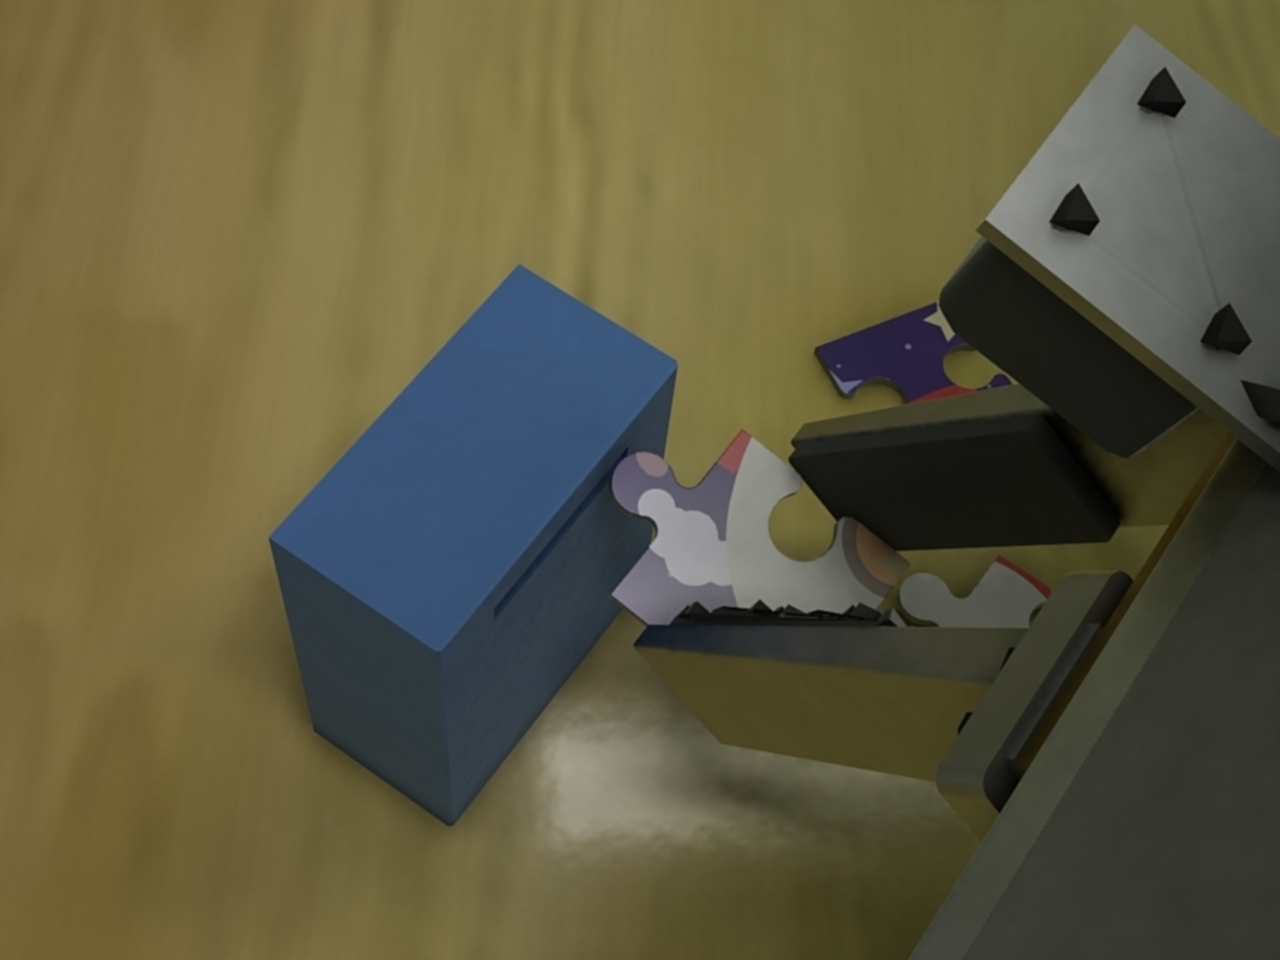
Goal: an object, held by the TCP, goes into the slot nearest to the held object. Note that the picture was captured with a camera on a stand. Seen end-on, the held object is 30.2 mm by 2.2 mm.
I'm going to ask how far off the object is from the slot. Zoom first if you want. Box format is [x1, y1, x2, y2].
[400, 240, 900, 740]
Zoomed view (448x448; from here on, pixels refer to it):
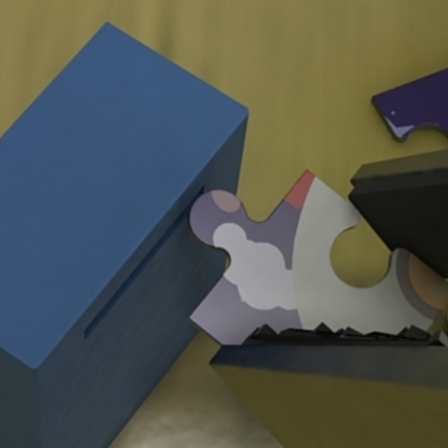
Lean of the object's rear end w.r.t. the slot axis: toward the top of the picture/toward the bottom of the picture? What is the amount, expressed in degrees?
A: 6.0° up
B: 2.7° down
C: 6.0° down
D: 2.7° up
C
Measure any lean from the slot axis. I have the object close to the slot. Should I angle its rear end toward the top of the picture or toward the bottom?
Top
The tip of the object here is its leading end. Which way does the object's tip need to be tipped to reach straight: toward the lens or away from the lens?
Away from the lens, by 12.4°.
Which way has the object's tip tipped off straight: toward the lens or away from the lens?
Toward the lens, by 12.4°.
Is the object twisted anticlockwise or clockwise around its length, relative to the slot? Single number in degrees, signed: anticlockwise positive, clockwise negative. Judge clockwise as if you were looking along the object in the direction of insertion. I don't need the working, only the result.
12.7
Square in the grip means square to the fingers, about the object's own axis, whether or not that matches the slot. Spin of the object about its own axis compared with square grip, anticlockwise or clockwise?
Anticlockwise
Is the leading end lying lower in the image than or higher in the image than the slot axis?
Higher
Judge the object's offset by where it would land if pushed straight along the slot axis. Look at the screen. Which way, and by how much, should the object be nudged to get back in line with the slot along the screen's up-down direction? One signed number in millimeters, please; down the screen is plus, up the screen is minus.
+11.9 mm
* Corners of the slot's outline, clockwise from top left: (204, 184), (203, 196), (84, 341), (84, 330)
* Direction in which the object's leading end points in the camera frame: [-0.78, -0.62, 0.02]
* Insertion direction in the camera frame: [-0.82, -0.52, 0.23]
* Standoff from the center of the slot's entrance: 1.3 mm
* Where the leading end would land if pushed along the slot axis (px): (187, 196)
